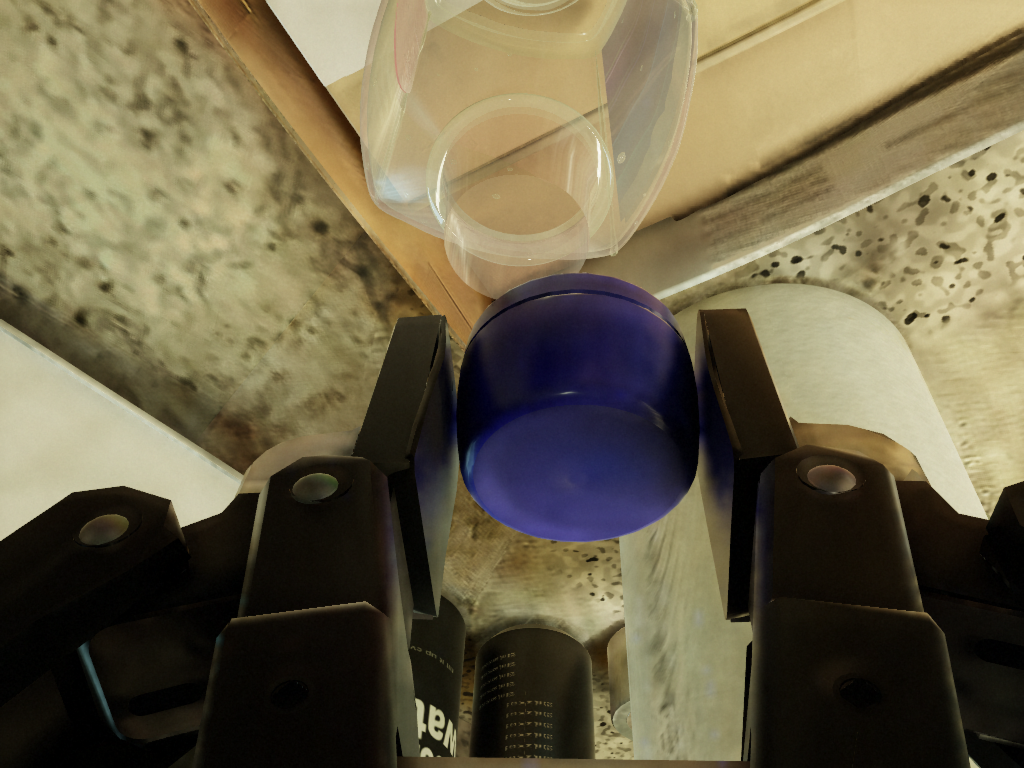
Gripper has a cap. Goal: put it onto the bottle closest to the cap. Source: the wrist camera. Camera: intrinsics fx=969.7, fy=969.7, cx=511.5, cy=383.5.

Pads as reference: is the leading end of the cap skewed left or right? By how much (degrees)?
1° left
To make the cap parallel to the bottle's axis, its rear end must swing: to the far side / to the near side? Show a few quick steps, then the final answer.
If it were straight, the cap would be seen about 37° from end-on
It's seen about 43° from end-on
Its rear end leans 43 - 37 = 6° to the far side, so its leading end points to the near side
=> Near side
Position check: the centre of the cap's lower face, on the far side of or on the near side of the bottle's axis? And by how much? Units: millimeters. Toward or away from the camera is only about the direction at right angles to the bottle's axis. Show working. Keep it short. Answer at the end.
Leading end at (575, 355), bottle at (516, 241)
Gap along the axis ≈ 25.5 mm
Pushed straight on, it lands at (572, 256)
Its miss has a component of 14.5 px to the far side
Scale that way ≈ 5.53 px/mm
Offset = 14.5 / 5.53 = 2.6 mm
=> 2.6 mm to the far side
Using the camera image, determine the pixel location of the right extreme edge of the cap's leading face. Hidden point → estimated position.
(684, 356)
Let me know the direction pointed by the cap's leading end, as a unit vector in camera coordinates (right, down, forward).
[0.03, -0.70, 0.71]
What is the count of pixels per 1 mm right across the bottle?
6.4
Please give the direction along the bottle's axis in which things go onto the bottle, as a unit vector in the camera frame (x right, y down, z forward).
[0.03, -0.63, 0.78]
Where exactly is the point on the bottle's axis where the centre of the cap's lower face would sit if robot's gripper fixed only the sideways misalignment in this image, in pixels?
(511, 339)
